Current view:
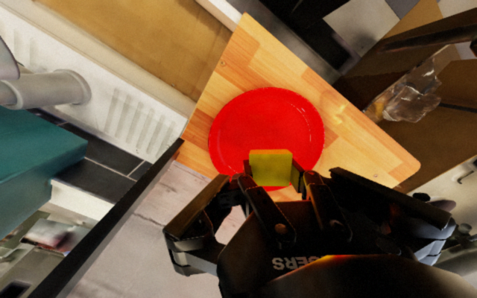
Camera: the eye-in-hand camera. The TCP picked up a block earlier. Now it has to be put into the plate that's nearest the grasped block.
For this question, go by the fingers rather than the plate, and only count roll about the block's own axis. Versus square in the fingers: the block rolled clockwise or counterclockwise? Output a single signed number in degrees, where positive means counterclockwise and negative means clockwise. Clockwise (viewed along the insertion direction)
1
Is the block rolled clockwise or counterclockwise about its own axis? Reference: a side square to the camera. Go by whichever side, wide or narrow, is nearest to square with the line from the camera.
clockwise
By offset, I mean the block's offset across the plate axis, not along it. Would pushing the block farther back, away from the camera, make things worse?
No
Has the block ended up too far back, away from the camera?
No
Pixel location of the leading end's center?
[268, 163]
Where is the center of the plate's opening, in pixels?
[265, 148]
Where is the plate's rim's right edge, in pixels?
[323, 133]
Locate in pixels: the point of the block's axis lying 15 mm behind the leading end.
[269, 171]
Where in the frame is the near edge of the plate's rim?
[249, 92]
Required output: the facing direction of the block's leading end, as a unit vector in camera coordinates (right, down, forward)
[0.12, -0.47, 0.87]
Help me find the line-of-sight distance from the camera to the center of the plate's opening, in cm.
24.4 cm
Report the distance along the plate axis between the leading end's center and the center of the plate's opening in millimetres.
Hard to tell at this size: roughly 47 to 73 mm. A closer look would help.
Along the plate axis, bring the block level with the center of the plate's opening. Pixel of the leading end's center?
[262, 141]
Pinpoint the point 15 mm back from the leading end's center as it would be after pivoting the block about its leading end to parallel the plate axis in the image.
[270, 171]
